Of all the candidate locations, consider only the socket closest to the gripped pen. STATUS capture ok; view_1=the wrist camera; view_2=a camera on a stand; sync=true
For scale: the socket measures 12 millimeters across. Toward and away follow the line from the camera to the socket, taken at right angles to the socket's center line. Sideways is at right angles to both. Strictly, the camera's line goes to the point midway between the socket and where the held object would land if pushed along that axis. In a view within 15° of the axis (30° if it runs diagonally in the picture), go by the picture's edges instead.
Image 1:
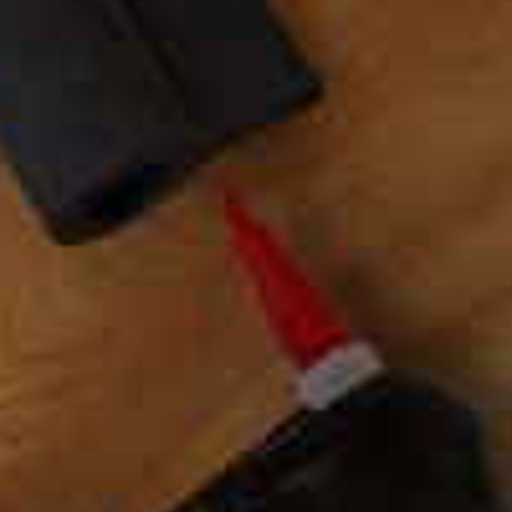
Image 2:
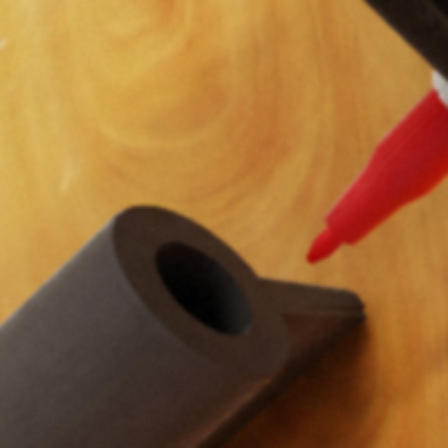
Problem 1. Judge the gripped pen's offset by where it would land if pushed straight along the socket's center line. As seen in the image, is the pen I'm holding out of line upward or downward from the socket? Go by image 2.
downward
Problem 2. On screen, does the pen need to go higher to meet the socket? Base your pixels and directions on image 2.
Yes
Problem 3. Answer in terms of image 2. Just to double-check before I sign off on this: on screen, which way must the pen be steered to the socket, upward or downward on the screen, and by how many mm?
Upward, 5.1 mm
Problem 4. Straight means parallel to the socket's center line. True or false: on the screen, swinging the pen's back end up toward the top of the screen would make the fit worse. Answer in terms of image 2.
True
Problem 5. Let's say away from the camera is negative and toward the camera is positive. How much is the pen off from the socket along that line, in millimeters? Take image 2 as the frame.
-9.1 mm
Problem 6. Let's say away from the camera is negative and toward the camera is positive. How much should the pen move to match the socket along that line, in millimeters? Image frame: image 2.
+9.1 mm
